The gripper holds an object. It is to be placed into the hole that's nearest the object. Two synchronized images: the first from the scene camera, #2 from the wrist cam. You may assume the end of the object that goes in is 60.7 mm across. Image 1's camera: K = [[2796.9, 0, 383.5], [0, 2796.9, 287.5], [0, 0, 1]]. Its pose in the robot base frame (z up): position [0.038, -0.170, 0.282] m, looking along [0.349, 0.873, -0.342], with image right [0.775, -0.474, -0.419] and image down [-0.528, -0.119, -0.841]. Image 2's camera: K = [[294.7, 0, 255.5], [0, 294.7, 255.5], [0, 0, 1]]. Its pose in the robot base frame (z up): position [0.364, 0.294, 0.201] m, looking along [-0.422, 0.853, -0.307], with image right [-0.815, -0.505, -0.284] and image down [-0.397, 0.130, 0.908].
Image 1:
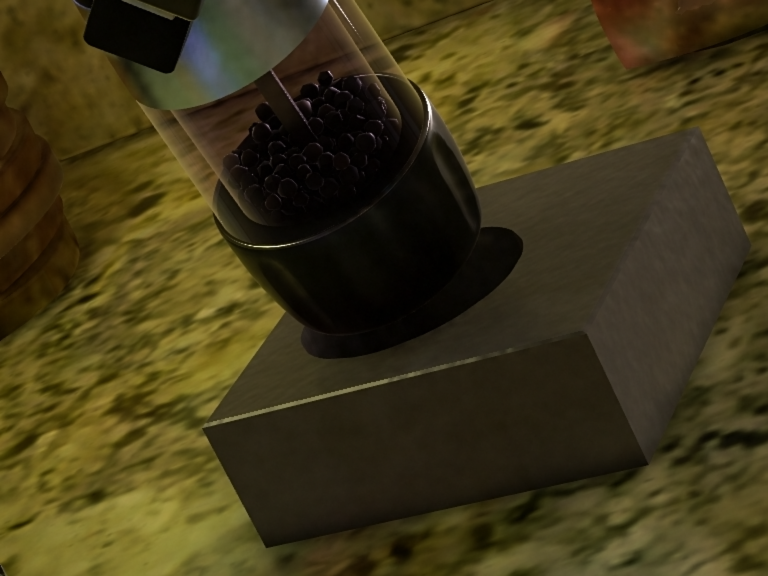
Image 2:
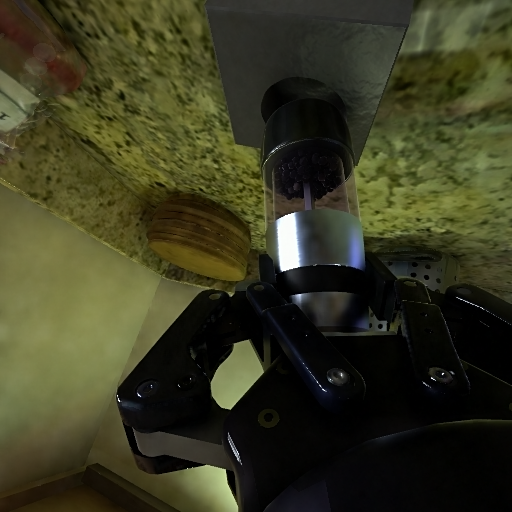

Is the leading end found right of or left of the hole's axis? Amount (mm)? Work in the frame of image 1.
1.7 mm left

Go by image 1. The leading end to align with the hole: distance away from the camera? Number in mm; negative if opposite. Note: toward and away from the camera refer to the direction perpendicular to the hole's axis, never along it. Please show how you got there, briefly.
Image 1: leading end at x=387, y=257, hole at x=411, y=291
Image 2: leading end at x=303, y=130, hole at x=302, y=116
Let g be the gap along the axis, d the offset away from image 1's camera, and s the offset to the right in image 1
s ≈ -1.7 mm
In image 1 it looks 10.2 mm out along the axis: 0.94 g + 0.35 d = 10.2
In image 2 it looks 3.5 mm across the axis (right is positive): -0.76 d - 0.65 s = 3.5
Solving: g = 12.0 mm, d = -3.2 mm
Answer: 3.2

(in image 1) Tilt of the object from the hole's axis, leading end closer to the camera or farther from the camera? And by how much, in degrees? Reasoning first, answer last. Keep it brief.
If it were straight, the object would be seen about 71° from end-on
It's seen about 55° from end-on
Its tail end leans 71 - 55 = 16° closer to the camera, so its leading end points farther from the camera
Answer: 16° farther

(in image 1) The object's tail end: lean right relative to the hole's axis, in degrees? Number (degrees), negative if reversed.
-7
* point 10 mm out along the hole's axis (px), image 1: x=394, y=257
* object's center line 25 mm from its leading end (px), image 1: x=339, y=188
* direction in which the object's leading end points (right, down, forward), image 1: [0.46, 0.67, 0.58]
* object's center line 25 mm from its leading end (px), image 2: x=305, y=159
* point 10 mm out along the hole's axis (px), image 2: x=299, y=127
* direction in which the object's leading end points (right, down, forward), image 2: [0.00, -0.92, 0.38]
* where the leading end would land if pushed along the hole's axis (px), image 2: x=307, y=117
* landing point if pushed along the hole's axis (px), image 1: x=407, y=298

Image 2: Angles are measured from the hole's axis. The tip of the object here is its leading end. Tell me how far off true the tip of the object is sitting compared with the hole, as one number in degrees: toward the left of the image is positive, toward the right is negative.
16°

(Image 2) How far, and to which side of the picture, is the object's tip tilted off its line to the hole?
16° to the left
